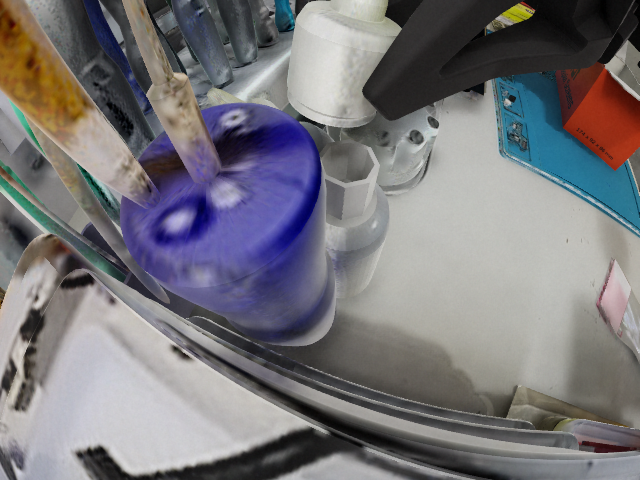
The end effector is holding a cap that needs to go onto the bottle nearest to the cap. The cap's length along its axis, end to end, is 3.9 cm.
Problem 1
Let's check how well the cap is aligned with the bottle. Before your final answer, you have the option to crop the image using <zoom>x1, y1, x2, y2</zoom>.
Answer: <zoom>130, 0, 430, 300</zoom>
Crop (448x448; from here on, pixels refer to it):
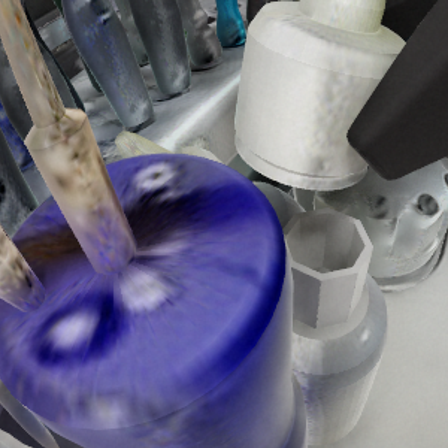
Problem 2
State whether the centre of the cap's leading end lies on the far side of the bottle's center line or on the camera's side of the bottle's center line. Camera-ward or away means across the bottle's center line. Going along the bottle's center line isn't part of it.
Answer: Far side
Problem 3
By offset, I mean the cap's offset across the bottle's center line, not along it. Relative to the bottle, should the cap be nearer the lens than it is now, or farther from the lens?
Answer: Nearer
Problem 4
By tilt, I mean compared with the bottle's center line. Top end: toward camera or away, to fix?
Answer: toward
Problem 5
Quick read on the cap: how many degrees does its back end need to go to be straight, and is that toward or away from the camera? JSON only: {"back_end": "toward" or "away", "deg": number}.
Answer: {"back_end": "toward", "deg": 4}
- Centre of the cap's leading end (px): [303, 145]
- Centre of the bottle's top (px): [325, 241]
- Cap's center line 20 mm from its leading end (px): [337, 33]
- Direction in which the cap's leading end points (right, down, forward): [-0.19, 0.45, 0.87]
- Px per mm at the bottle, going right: 5.3
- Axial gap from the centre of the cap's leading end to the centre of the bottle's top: 19 mm
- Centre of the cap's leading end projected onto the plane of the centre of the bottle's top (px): [301, 225]
